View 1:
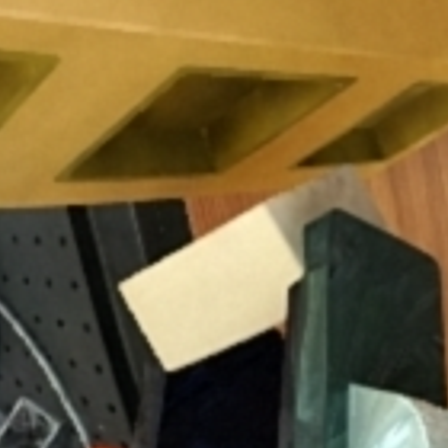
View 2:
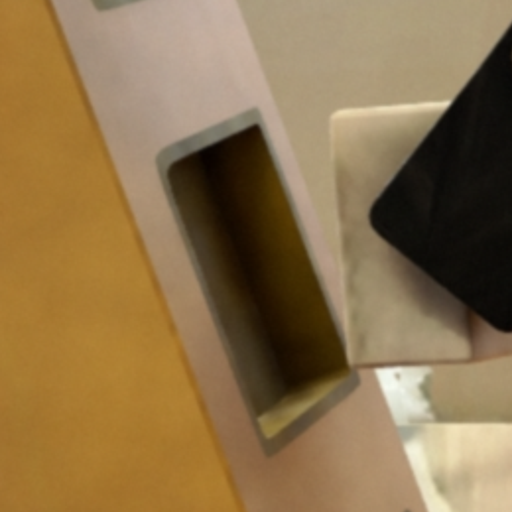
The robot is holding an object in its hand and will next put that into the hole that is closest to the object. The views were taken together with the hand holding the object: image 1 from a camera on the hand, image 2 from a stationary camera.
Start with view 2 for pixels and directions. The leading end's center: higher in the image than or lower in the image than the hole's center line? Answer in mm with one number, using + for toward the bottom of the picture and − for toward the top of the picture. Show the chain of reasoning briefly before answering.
Leading end at (376,238), hole at (262,275)
Gap along the axis ≈ 15.0 mm
Pushed straight in, it lands at (262,277)
Its miss has a component of 2.1 px toward the bottom of the picture
Scale that way ≈ 8.52 px/mm
Offset = 2.1 / 8.52 = 0.2 mm
=> 0.2
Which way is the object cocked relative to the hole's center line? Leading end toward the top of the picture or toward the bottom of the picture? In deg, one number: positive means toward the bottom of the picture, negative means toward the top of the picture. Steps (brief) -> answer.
Leading end at (376,238)
10 mm back along its center line: (459,231)
If it were straight, that would be at (454,211)
The difference has a component of 20.2 px toward the bottom of the picture
At about 8.7 px/mm, that's 20.2 / 8.7 = 2.3 mm
Its rear end leans asin(2.3 / 10) = 13° that way, so its leading end points toward the top of the picture
=> -13
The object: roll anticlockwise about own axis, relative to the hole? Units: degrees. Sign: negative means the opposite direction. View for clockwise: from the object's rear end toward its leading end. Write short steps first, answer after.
Across its leading end, its midline runs from (366,112) to (386,364)
Matched to the hole, that would run from (359,113) to (393,361)
So it's rolled about 10° clockwise
=> -10
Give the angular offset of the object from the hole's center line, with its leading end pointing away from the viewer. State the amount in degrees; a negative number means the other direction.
-1
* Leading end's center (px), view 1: (236,223)
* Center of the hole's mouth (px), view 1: (204,132)
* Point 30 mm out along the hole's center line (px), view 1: (270,317)
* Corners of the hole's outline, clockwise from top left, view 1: (61,179), (185,73), (347,83), (217,172)
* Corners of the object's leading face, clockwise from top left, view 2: (325,108), (404,116), (423,357), (346,371)
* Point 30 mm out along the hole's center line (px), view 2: (493,195)
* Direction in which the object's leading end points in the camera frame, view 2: [-0.96, 0.08, 0.26]
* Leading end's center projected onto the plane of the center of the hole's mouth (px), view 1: (204,133)
